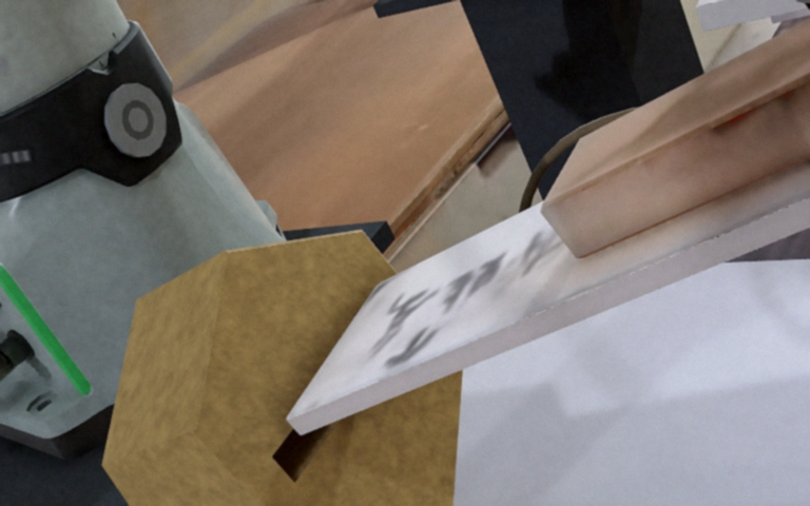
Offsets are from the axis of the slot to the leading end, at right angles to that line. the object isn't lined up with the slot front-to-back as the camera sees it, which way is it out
forward, toward the camera

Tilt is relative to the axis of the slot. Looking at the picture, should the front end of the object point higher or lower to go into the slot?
higher

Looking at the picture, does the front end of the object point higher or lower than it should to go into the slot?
lower

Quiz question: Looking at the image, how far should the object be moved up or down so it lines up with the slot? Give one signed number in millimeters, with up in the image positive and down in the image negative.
-8.6 mm

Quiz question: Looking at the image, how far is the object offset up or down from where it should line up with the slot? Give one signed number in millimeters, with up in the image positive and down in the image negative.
+8.6 mm

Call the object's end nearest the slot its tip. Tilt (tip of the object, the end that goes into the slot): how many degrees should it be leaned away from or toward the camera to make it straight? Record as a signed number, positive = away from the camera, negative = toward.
4.3°

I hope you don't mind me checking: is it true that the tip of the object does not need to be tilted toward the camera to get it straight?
Yes

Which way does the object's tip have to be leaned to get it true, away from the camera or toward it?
Away
